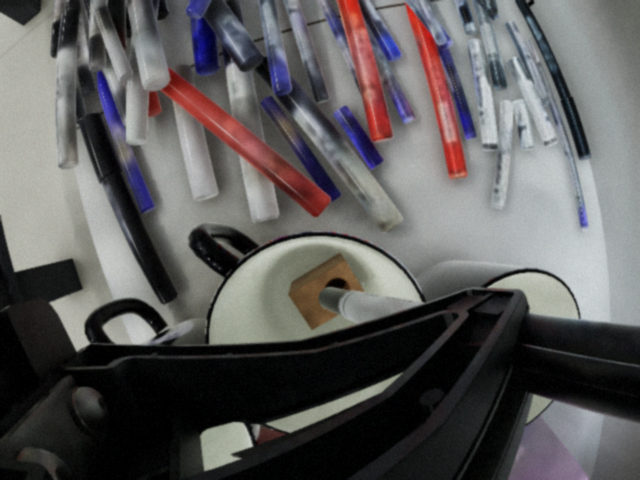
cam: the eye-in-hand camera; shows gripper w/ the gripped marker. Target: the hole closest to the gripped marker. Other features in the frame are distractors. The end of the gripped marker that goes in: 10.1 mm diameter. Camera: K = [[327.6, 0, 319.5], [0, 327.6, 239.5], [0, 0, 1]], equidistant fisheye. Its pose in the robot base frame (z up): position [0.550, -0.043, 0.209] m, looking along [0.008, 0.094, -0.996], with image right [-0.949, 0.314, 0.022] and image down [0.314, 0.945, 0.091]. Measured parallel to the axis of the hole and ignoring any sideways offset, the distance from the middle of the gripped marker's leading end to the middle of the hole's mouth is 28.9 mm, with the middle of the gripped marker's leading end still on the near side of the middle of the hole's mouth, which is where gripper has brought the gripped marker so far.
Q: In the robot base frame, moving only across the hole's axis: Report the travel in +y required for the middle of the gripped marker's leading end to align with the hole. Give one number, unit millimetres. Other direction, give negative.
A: +5.5
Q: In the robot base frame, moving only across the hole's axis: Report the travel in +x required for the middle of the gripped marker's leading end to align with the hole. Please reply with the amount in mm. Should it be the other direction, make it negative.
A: -4.6
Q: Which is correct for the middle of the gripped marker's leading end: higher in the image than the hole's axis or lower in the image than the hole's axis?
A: higher
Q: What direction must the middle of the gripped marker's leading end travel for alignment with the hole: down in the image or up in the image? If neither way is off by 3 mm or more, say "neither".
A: down
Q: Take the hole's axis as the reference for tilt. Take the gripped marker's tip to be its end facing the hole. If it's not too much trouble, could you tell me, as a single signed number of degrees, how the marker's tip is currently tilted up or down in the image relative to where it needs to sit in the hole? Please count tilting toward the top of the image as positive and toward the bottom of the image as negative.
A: -9°
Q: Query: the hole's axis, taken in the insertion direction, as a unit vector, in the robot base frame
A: [0.00, 0.00, -1.00]
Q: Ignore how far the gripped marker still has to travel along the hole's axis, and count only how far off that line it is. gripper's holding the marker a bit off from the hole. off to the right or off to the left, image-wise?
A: to the left
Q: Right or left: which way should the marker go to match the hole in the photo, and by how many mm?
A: Right, 6.1 mm
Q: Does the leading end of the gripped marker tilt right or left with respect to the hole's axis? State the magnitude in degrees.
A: left, 15°
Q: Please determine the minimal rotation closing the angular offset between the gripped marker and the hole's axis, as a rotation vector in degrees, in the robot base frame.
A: [-4, 18, 0]
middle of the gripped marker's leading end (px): (328, 298)
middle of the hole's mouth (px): (337, 290)
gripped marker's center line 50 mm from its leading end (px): (380, 313)
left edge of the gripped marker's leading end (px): (317, 298)
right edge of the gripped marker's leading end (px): (339, 297)
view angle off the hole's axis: 15°
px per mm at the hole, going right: 1.9
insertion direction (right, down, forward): [-0.02, -0.09, 1.00]
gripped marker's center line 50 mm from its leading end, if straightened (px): (336, 341)
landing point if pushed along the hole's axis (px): (326, 283)
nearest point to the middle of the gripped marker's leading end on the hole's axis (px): (342, 306)
